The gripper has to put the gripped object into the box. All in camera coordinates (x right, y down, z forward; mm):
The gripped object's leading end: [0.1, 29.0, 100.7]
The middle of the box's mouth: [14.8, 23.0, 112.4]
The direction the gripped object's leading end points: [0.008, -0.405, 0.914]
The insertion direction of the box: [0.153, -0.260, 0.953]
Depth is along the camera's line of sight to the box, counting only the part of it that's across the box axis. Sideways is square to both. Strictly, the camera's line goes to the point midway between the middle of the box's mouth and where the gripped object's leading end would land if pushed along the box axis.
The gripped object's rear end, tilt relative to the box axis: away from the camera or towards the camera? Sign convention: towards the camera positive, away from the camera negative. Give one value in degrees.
-8

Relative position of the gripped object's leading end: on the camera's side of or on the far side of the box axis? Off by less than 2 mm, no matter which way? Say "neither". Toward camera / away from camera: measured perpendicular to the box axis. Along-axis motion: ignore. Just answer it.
Far side

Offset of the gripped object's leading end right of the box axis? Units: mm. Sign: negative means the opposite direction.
-12.1

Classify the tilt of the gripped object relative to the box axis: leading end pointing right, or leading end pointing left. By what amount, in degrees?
9 degrees left
